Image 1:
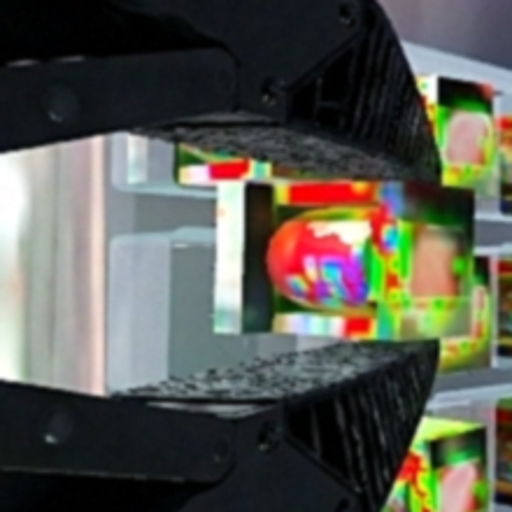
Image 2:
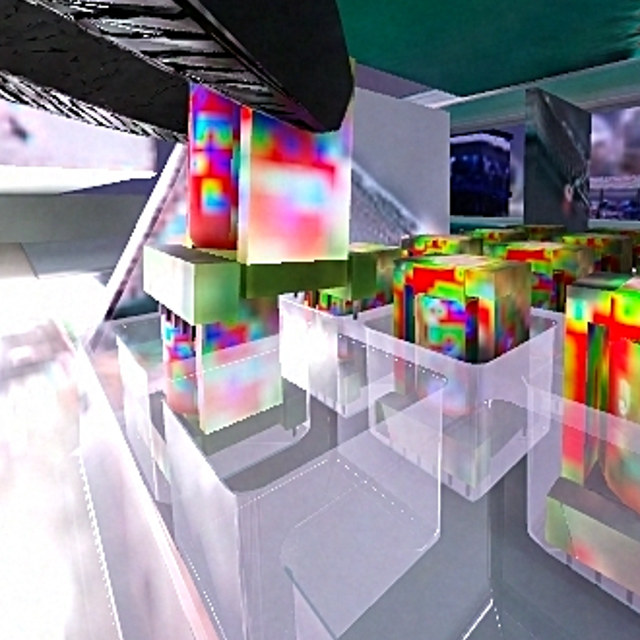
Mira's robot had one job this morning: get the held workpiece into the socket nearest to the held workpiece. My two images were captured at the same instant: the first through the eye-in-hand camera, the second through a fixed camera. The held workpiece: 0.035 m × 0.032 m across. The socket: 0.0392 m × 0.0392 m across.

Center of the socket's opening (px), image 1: (258, 314)
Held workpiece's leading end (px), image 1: (276, 258)
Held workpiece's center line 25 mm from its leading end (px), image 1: (349, 259)
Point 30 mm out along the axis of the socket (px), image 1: (335, 318)
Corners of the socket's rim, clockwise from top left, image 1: (171, 226), (336, 234), (332, 389), (166, 408)
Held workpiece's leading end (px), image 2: (260, 317)
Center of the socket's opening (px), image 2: (303, 382)
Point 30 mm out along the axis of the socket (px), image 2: (298, 223)
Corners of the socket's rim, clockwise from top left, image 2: (152, 383), (332, 330), (454, 380), (236, 500)
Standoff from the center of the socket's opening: 10.2 mm
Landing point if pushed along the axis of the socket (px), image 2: (262, 364)
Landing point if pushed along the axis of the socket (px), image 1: (251, 258)

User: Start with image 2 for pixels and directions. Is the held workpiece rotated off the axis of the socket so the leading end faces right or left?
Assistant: Left

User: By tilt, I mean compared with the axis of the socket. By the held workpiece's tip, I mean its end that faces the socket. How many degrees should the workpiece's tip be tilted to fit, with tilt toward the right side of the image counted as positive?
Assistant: 4°

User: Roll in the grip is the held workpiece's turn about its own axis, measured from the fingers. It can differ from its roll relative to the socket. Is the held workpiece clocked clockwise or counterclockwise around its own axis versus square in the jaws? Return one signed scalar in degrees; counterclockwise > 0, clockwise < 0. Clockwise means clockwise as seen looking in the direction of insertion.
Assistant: -1

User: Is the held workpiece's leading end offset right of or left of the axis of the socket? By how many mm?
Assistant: 7.6 mm left

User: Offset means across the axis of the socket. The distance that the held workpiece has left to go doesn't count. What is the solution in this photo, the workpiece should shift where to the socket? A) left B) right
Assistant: B

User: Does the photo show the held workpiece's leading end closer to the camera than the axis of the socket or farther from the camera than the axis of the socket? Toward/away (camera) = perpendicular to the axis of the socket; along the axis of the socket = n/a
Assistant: Farther

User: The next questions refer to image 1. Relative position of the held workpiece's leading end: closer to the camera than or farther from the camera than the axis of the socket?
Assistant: Closer

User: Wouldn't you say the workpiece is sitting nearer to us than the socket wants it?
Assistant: Yes
